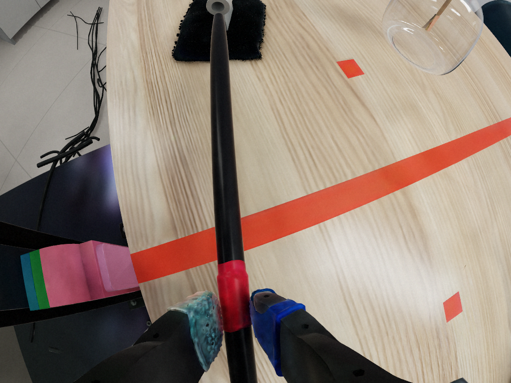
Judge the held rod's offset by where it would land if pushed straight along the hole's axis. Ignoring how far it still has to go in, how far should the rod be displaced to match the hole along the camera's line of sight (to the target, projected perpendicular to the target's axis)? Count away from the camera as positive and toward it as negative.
+3.2 mm
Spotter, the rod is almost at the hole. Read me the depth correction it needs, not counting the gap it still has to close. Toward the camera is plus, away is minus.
-3.2 mm
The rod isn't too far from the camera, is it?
No, it isn't.
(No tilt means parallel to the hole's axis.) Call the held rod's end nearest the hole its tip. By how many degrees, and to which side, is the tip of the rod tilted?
9° to the left
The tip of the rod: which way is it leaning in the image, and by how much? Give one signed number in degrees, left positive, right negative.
9°
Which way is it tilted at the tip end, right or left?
left
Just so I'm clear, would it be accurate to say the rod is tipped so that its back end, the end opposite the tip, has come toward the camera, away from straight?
Yes
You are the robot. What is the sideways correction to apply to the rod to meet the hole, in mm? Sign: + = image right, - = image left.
-2.7 mm
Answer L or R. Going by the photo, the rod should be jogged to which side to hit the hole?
L
